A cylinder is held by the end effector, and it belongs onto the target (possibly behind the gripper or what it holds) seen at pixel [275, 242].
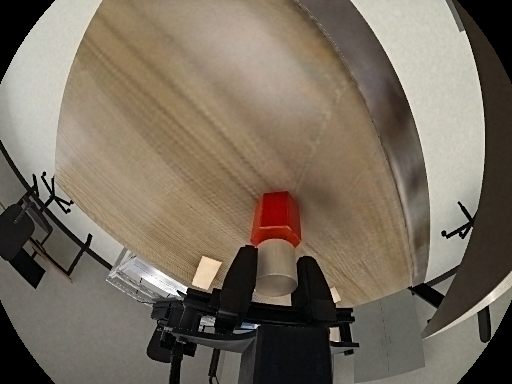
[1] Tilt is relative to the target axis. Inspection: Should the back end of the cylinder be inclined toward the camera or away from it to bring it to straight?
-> The back end should be inclined 8° away from the camera.
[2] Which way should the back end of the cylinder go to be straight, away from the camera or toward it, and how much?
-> Away from the camera, 8 degrees.
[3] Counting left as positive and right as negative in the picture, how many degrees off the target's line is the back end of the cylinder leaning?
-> -2°
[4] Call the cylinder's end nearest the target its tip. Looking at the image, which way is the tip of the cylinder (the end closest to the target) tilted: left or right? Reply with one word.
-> left
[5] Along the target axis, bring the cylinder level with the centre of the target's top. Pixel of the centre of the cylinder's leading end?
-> (276, 239)
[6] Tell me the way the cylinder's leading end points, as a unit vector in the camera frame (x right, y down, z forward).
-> [0.08, -0.51, 0.85]
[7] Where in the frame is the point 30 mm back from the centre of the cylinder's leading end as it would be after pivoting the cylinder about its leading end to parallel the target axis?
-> (272, 289)
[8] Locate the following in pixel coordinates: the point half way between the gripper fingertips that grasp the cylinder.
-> (275, 260)
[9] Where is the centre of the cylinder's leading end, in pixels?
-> (275, 252)
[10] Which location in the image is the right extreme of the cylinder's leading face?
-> (295, 252)
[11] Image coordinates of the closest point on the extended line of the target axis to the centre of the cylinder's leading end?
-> (274, 255)
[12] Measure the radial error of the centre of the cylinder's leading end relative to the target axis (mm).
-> 4.2 mm
